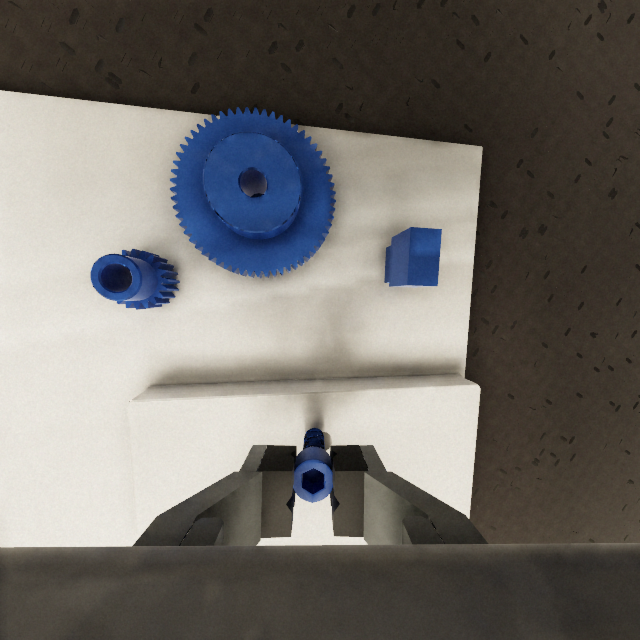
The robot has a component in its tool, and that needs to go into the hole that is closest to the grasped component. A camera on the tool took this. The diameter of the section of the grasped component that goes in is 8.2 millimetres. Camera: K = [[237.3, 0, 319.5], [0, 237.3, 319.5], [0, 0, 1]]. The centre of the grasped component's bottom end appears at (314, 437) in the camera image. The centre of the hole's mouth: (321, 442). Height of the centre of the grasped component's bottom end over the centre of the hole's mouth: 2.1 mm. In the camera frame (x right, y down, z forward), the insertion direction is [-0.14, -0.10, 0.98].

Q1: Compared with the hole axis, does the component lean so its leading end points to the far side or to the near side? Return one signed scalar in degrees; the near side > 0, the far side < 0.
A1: -9

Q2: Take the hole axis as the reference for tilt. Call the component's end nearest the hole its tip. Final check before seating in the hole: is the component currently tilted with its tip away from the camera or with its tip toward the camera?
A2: It is tilted with its tip 9° away from the camera.

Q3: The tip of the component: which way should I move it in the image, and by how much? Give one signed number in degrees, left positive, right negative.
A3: 6°

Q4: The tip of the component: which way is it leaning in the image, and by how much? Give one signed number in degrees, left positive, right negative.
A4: -6°

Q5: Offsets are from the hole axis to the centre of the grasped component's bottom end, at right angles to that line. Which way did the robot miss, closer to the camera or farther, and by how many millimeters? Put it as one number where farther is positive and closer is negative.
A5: -4.5 mm

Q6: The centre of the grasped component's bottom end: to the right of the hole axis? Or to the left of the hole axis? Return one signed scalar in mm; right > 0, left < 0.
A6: -2.7

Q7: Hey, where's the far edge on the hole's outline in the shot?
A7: (323, 451)

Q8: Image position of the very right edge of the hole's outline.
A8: (331, 439)

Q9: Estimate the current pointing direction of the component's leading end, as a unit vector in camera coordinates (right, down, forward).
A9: [-0.01, 0.03, 1.00]

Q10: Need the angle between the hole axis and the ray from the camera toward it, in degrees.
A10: 34

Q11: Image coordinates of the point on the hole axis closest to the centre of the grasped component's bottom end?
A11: (322, 445)

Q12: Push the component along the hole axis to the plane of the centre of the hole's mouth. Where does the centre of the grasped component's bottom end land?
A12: (313, 434)

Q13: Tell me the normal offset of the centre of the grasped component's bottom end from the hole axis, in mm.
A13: 5.2
